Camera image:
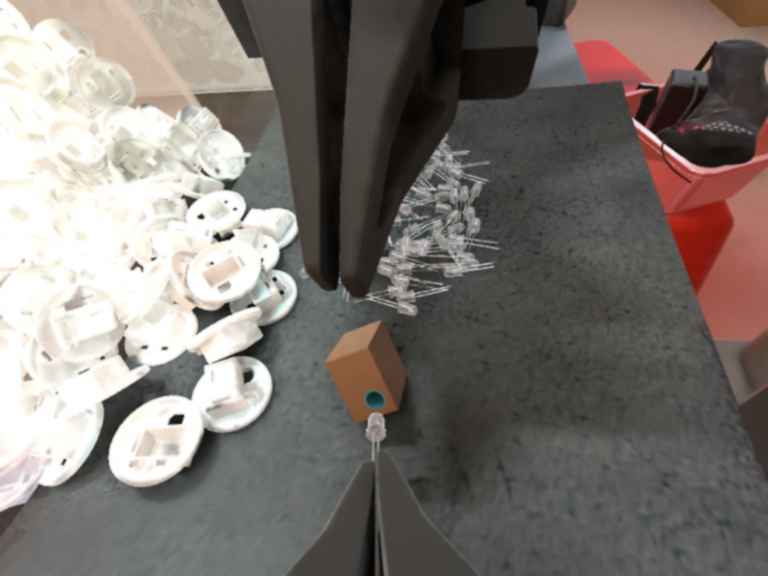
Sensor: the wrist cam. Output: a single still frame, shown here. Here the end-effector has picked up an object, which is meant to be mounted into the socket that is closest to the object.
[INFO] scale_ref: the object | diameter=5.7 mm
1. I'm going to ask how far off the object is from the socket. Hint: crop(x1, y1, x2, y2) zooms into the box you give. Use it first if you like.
crop(300, 380, 440, 520)
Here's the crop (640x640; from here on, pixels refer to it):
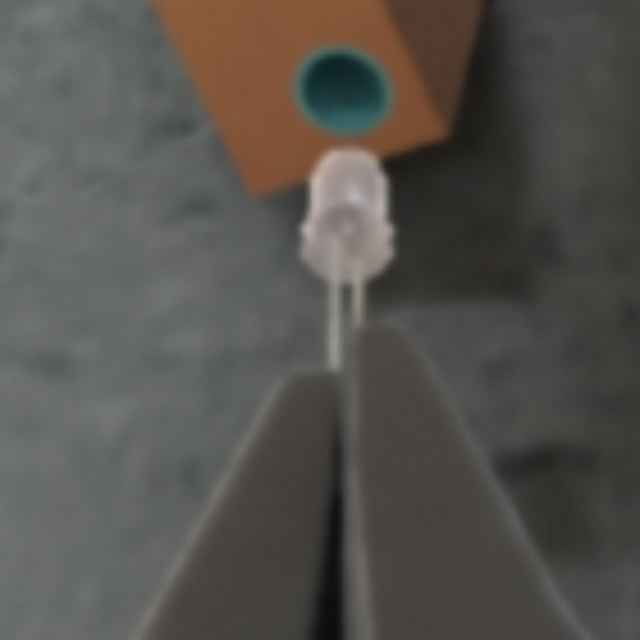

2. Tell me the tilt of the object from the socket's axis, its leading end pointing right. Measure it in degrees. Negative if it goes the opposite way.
-9

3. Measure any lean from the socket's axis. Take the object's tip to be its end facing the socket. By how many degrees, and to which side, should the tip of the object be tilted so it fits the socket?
9° to the right

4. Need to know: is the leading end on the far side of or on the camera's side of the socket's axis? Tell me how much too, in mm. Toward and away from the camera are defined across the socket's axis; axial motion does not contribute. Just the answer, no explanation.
4.0 mm to the camera's side

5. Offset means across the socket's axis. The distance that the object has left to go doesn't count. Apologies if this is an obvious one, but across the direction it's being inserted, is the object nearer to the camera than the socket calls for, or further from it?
nearer

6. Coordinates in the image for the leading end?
(349, 166)

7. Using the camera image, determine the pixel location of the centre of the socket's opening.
(343, 91)

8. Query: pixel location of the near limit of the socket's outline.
(355, 56)

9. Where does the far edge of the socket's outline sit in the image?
(331, 126)

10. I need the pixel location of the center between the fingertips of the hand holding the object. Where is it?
(349, 436)

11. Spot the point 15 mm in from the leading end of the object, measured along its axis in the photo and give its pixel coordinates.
(344, 313)

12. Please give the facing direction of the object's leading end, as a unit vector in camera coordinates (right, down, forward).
[0.01, -0.28, 0.96]

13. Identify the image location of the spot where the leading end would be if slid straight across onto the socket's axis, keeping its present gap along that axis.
(302, 203)

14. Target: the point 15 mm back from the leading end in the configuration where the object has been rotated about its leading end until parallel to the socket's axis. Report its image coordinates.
(302, 308)

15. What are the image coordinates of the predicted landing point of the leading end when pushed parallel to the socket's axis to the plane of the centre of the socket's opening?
(385, 57)
